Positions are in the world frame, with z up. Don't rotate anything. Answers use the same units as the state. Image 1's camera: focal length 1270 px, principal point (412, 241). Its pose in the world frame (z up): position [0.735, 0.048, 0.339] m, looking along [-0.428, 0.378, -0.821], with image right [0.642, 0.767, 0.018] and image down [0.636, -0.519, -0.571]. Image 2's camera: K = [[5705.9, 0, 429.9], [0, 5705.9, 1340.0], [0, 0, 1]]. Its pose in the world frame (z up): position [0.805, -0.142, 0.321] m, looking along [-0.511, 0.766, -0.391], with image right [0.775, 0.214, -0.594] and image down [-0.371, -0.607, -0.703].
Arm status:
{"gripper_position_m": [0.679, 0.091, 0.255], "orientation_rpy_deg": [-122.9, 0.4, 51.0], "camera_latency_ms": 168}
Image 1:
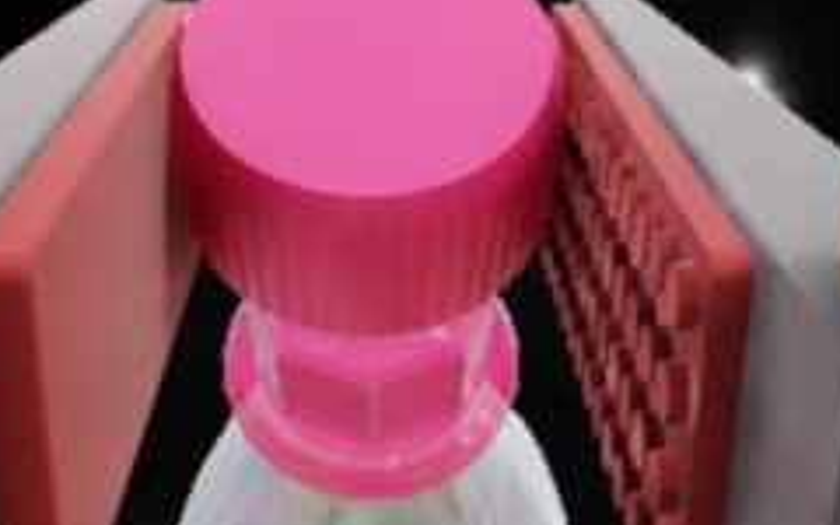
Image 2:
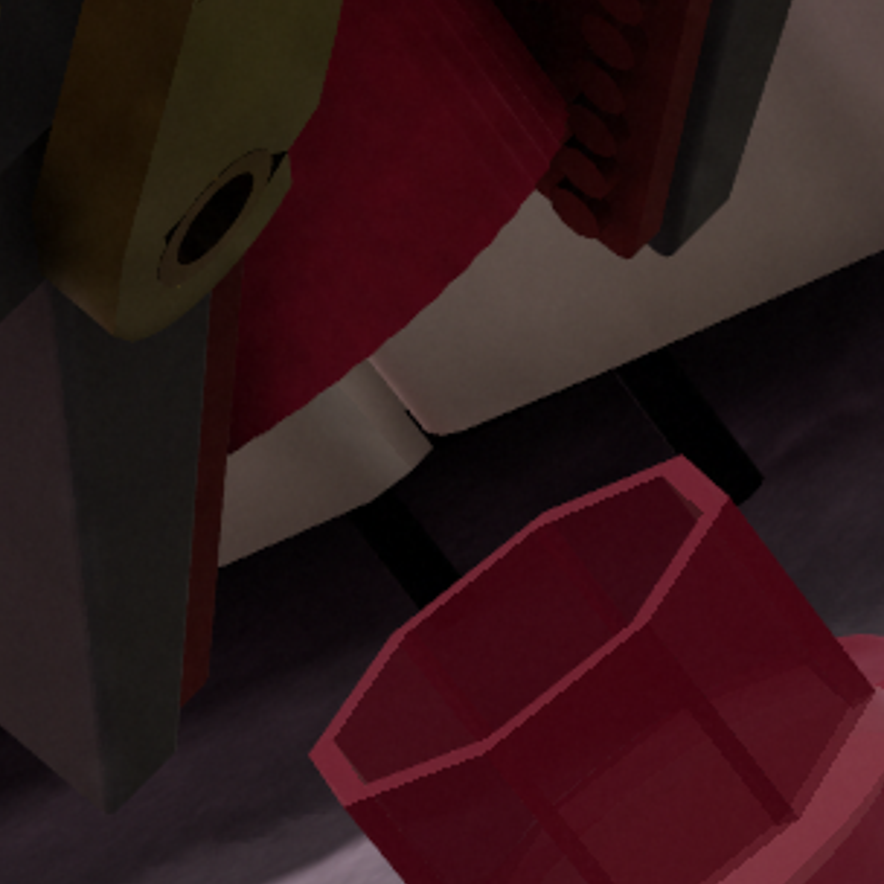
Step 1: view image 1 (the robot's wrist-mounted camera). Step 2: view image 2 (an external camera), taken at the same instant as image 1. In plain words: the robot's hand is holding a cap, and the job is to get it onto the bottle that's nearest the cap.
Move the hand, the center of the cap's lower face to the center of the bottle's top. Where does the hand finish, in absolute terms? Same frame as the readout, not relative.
[0.676, 0.093, 0.235]
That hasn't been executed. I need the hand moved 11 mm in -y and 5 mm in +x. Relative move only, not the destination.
[0.005, -0.011, 0.000]
